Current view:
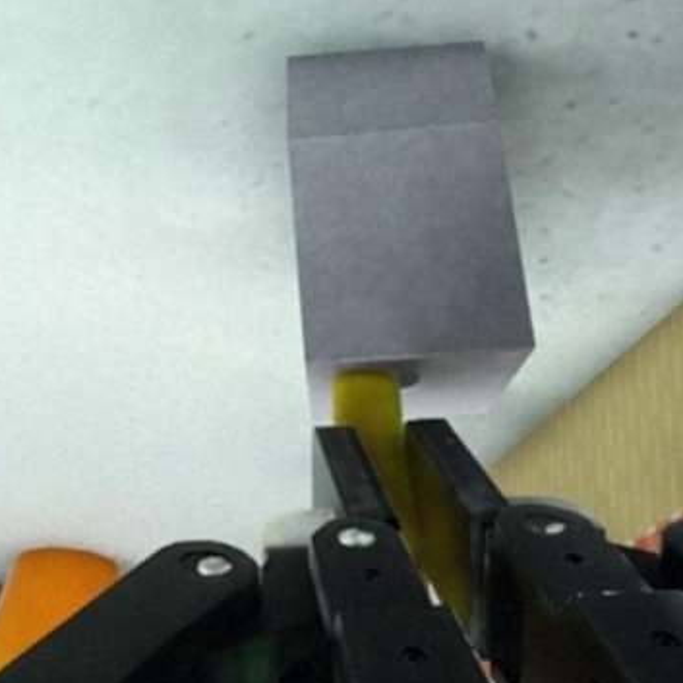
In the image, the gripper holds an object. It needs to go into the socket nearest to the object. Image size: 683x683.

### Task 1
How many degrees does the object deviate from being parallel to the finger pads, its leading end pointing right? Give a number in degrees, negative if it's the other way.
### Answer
+2
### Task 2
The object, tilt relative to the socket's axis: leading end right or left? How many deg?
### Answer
0 deg
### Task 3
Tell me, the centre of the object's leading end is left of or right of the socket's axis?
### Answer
left
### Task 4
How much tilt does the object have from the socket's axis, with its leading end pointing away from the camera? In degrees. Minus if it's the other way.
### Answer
+8
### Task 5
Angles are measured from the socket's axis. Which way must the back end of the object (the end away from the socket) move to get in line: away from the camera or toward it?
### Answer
Away from the camera
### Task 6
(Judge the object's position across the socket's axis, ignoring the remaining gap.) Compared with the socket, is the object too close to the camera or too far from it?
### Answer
Too close
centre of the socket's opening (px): (376, 382)
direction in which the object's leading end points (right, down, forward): [0.01, -0.88, 0.48]
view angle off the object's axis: 69 deg
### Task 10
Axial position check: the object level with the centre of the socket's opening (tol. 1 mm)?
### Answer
yes
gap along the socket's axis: 0 mm
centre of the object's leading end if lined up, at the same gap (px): (376, 384)
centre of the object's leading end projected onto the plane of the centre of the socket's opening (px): (363, 372)
